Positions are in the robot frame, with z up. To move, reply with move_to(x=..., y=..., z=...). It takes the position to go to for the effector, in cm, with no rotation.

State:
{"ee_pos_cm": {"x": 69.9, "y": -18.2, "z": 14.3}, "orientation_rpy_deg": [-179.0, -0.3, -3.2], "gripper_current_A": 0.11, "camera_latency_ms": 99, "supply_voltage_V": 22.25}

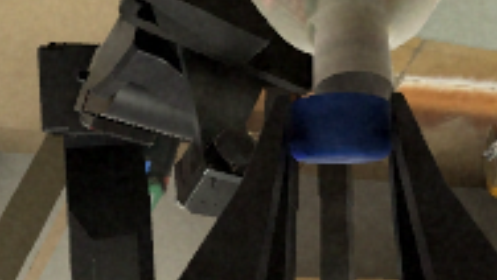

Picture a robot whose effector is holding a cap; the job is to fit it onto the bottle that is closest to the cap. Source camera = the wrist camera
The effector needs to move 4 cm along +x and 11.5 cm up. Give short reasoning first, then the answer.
Now at {"x": 69.9, "y": -18.2, "z": 14.3}
Move by {"x": 4.0, "y": 0.0, "z": 11.5}
x: 69.9 + 4.0 = 73.9
y: -18.2 + 0.0 = -18.2
z: 14.3 + 11.5 = 25.8
=> move_to(x=73.9, y=-18.2, z=25.8)
